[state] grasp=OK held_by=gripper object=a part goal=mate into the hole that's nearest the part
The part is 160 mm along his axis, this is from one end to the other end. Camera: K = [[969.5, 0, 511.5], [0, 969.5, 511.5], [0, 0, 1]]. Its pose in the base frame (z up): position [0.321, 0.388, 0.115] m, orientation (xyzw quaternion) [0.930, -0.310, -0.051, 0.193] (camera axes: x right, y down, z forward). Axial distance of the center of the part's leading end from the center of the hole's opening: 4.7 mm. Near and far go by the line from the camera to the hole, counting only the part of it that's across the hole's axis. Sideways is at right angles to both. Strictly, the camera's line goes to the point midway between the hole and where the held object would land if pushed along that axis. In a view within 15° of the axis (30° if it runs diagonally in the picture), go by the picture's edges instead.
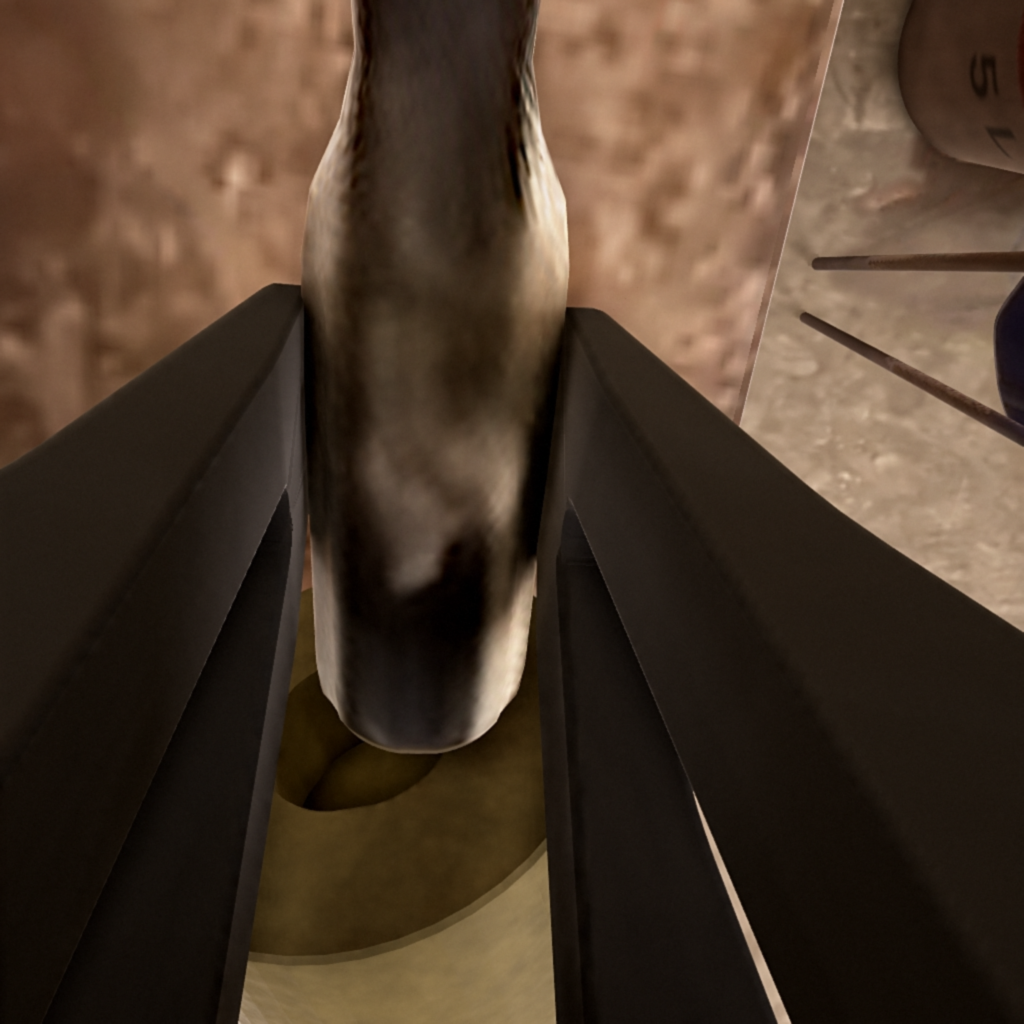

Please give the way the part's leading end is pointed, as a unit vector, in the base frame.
[-0.63, -0.75, -0.20]

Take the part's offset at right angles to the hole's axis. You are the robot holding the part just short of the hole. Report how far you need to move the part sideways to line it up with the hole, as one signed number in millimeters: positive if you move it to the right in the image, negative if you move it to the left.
-5.9 mm

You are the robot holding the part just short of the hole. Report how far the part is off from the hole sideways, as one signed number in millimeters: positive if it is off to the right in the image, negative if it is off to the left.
+5.9 mm

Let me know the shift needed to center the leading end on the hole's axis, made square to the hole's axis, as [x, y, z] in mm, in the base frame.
[-6.0, 3.7, -2.7]

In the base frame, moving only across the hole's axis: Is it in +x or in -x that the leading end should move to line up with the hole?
-x

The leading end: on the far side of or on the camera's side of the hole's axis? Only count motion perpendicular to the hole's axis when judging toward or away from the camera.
camera's side

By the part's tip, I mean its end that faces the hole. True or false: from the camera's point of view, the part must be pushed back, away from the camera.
True
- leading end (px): (420, 701)
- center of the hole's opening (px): (360, 724)
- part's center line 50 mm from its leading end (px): (434, 124)
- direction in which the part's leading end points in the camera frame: [-0.07, 0.82, 0.56]
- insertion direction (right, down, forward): [0.17, 0.78, 0.60]
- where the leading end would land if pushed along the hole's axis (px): (431, 735)
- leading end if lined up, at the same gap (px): (347, 691)
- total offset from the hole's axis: 7.6 mm
